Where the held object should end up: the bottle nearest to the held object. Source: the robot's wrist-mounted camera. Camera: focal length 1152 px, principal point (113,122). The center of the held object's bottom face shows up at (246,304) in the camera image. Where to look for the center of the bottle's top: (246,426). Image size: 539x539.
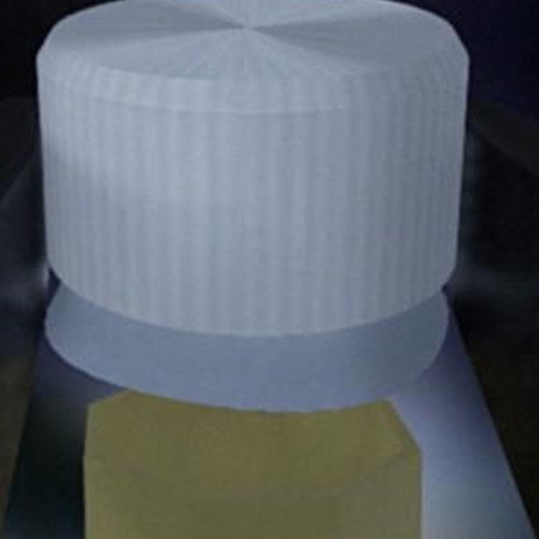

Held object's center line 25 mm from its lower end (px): (248,43)
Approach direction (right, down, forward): [0.02, 0.99, 0.13]
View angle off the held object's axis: 63.4°
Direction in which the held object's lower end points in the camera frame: [0.03, 0.95, 0.30]
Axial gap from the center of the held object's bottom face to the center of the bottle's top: 10.4 mm
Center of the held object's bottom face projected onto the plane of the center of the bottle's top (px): (246,411)
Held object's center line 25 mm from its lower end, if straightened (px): (246,35)

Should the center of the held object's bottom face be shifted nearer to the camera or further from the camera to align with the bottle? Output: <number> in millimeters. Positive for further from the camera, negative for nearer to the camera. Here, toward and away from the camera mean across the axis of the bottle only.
-3.6

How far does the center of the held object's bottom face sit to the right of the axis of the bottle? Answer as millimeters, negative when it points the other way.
0.0

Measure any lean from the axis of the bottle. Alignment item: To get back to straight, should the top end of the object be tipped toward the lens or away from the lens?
The top end should be tipped 10.3° away from the lens.

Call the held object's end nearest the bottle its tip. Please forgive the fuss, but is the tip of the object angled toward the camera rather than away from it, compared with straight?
No
